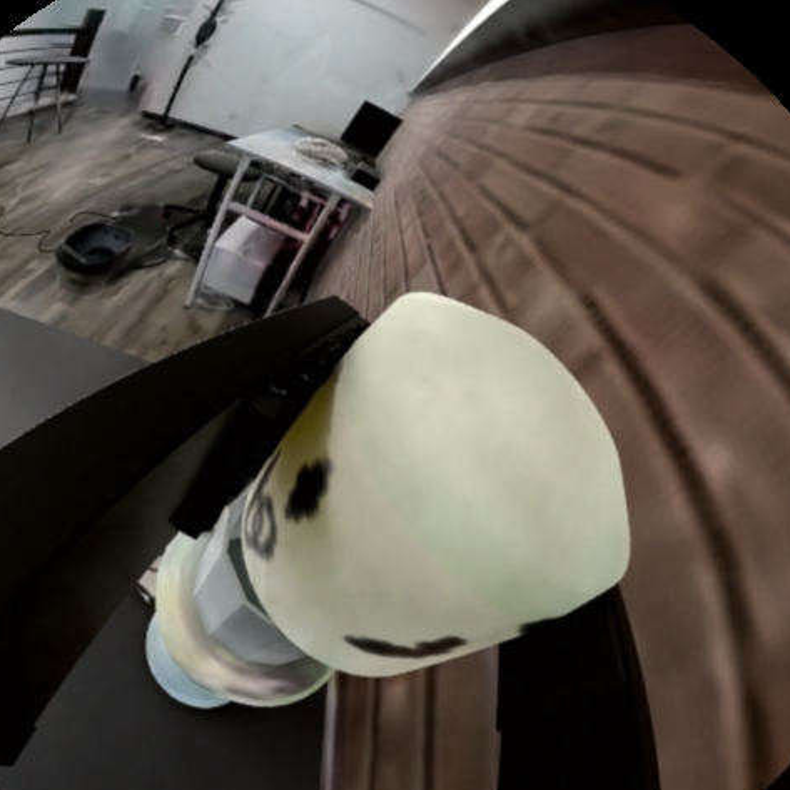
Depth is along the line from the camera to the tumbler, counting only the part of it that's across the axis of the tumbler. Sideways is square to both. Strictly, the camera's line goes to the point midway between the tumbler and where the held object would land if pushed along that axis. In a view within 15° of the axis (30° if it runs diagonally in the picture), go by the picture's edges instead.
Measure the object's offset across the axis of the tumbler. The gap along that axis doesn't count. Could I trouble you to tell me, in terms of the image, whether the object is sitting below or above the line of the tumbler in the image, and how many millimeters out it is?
Below, 8 mm
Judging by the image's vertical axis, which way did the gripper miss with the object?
Down
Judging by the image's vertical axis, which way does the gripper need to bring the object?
Up
